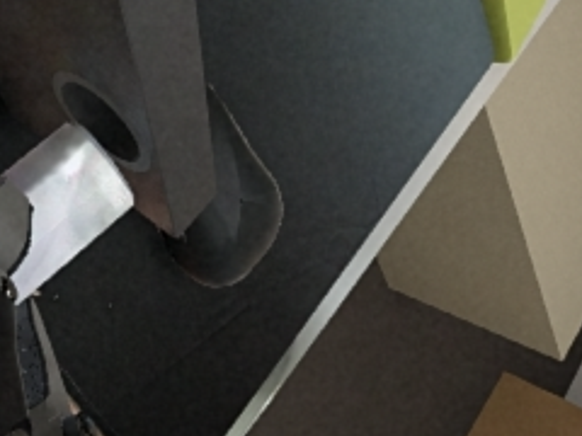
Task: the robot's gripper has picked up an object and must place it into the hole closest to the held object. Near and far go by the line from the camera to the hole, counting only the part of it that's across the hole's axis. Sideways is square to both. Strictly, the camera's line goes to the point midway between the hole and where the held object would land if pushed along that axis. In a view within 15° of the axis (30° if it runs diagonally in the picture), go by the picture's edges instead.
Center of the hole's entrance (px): (98, 122)
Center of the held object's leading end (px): (104, 157)
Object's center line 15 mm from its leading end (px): (65, 189)
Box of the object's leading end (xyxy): [73, 119, 136, 195]
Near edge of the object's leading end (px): (110, 152)
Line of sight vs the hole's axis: 71°
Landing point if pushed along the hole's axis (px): (118, 142)
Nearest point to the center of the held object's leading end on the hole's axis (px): (84, 136)
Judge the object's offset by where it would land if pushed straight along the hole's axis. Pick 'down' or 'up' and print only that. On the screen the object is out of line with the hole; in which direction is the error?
down
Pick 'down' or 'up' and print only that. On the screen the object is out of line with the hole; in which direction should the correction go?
up
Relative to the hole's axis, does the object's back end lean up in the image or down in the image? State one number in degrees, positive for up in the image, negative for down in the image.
5
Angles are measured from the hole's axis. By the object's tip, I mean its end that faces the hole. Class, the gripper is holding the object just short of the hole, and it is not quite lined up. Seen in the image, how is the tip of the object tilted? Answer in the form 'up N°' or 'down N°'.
down 5°
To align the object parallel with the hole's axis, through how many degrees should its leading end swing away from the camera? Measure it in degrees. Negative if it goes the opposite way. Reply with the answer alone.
8
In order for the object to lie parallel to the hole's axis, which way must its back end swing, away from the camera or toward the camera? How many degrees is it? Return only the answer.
Toward, 8°
